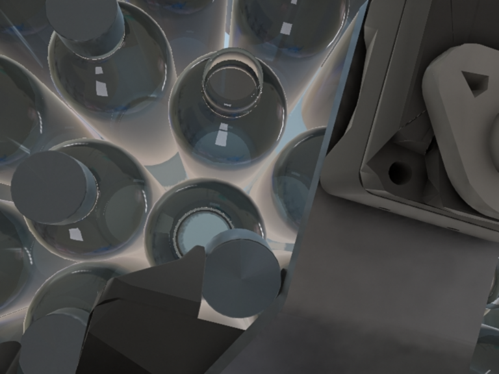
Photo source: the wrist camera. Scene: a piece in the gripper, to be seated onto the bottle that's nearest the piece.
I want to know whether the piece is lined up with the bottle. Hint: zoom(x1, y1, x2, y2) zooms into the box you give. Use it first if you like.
zoom(130, 150, 320, 340)
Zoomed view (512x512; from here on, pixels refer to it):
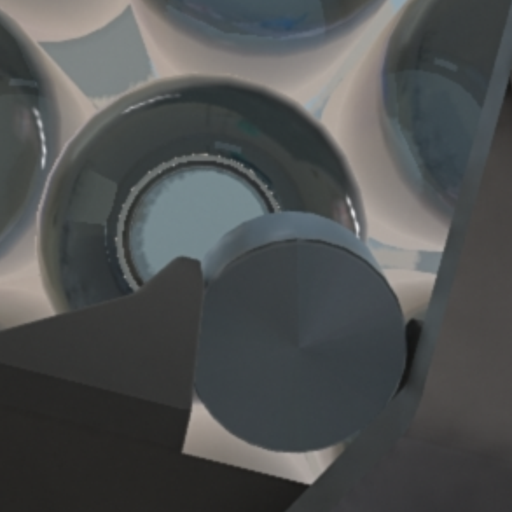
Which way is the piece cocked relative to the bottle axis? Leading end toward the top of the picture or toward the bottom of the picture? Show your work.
Leading end at (288,310)
10 mm back along its center line: (294,332)
If it were straight, that would be at (292,314)
The difference has a component of 17.6 px toward the bottom of the picture
At about 7.75 px/mm, that's 17.6 / 7.75 = 2.3 mm
Its tail end leans asin(2.3 / 10) = 13° that way, so its leading end points toward the top of the picture
So: up
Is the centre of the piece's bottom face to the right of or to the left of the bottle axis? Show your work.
Leading end at (288,310), bottle at (200,238)
Gap along the axis ≈ 11.4 mm
Pushed straight on, it lands at (284,306)
Its miss has a component of 84.7 px to the right
Scale that way ≈ 6.85 px/mm
Offset = 84.7 / 6.85 = 12.4 mm
So: right
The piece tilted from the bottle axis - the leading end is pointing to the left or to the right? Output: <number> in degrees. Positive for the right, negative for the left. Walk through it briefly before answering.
Leading end at (288,310)
10 mm back along its center line: (294,332)
If it were straight, that would be at (292,314)
The difference has a component of 1.6 px to the right
At about 7.65 px/mm, that's 1.6 / 7.65 = 0.2 mm
Its tail end leans asin(0.2 / 10) = 1° that way, so its leading end points to the left
So: -1
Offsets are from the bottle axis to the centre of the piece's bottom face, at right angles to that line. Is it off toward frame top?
No
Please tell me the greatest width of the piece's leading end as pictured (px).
203 px
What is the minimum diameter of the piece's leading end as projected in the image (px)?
194 px
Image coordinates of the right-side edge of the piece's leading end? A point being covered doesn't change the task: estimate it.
(389,309)
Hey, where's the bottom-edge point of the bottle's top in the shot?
(199,323)
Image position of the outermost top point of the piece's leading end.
(290,210)
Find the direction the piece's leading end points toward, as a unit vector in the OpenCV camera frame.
[-0.10, -0.13, 0.99]
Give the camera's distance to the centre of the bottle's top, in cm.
20.1 cm
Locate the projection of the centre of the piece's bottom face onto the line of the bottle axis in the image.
(199,238)
